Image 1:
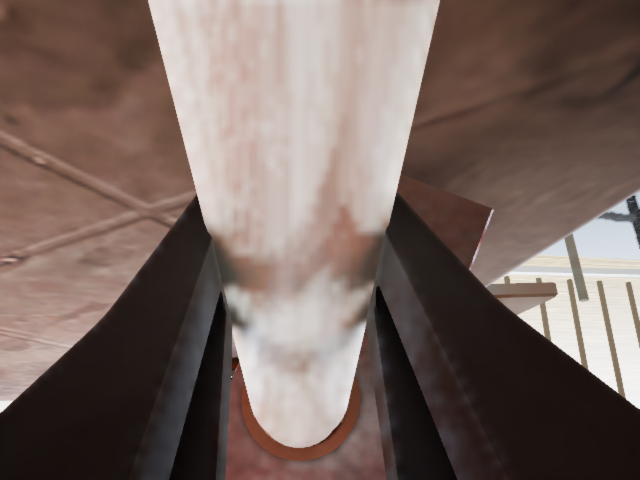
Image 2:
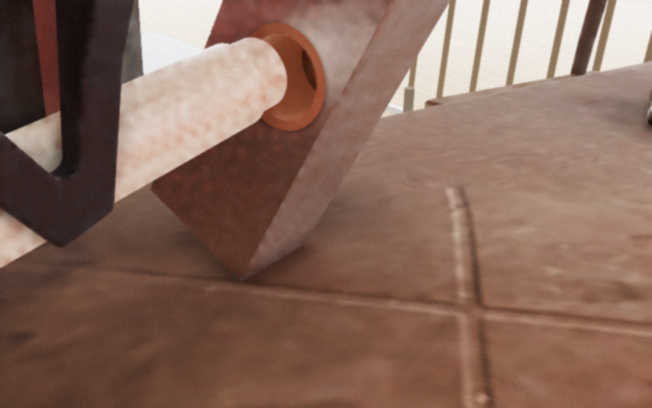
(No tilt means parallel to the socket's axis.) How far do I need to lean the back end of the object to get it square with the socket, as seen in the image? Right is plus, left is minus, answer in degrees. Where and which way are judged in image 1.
-3°

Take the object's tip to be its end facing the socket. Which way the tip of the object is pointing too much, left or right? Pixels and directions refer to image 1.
It points too much to the left.

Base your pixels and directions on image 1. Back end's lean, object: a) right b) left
a

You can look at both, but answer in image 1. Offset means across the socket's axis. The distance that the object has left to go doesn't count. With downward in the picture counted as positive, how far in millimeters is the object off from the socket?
+3.5 mm

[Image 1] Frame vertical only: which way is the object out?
Toward the bottom

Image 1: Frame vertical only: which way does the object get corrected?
Toward the top

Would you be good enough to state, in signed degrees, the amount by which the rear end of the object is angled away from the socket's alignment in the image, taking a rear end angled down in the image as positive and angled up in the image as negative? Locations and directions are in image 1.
-10°

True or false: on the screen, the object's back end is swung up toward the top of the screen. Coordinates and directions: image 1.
True
